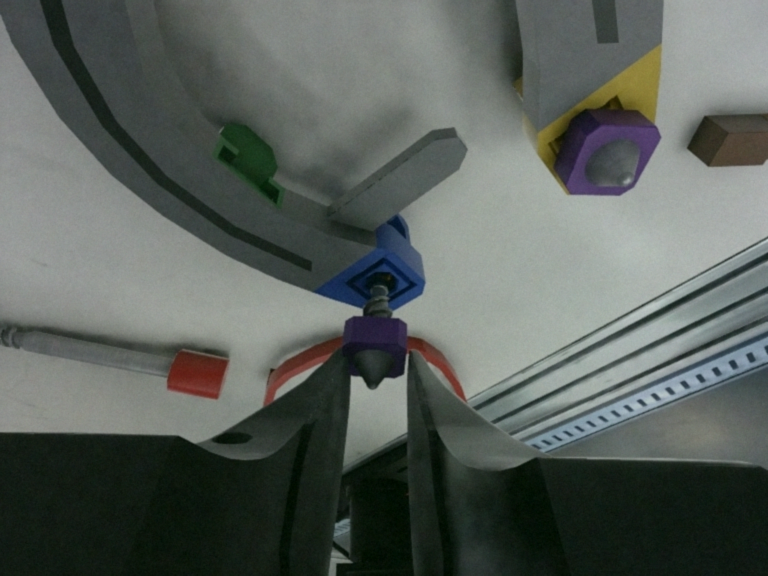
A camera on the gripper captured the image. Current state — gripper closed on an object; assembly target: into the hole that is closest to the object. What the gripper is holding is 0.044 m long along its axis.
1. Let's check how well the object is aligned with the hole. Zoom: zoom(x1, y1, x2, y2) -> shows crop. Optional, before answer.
zoom(300, 240, 410, 350)
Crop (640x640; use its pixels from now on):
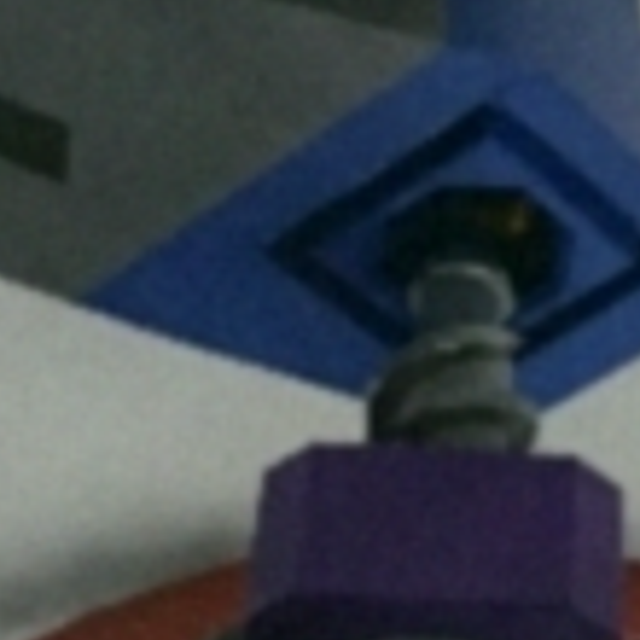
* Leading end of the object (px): x=462, y=269
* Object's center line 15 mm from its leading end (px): x=450, y=445
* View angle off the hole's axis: 45°
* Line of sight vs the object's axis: 47°
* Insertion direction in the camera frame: [-0.04, -0.71, 0.70]
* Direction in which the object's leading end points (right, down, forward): [0.05, -0.74, 0.68]
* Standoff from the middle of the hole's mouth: 0.0 cm
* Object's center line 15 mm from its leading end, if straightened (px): x=471, y=440
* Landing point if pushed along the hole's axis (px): x=462, y=264

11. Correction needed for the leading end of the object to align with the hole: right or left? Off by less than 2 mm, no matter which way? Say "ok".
ok

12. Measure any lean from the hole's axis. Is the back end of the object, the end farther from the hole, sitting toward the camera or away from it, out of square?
Away from it

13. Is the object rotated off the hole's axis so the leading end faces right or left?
Right

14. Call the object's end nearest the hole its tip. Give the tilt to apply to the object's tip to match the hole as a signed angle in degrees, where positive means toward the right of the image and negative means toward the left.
-5°

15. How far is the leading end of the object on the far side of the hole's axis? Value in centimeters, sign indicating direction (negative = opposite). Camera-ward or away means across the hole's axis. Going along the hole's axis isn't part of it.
0.1
